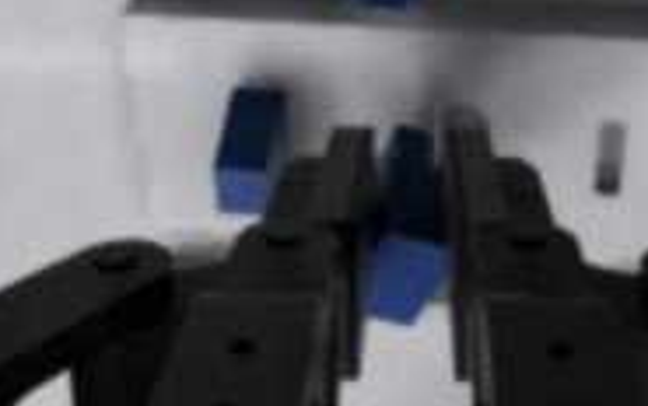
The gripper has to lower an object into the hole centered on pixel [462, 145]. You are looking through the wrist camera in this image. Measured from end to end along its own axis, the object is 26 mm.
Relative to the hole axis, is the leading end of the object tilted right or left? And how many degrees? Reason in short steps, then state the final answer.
Leading end at (401, 160)
20 mm back along its center line: (400, 251)
If it were straight, that would be at (387, 238)
The difference has a component of 13.6 px right
At about 6.17 px/mm, that's 13.6 / 6.17 = 2.2 mm
Its tail end leans asin(2.2 / 20) = 6° that way, so its leading end points left
Answer: 6° left
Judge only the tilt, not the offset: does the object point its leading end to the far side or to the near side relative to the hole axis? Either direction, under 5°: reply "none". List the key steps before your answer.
If it were straight, the object would be seen about 39° from end-on
It's seen about 47° from end-on
Its tail end leans 47 - 39 = 8° to the far side, so its leading end points to the near side
Answer: Near side
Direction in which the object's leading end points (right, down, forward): [0.01, -0.58, 0.81]
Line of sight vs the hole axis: 37°
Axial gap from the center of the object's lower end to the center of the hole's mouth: 6.4 mm
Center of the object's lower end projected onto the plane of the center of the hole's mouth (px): (405, 138)
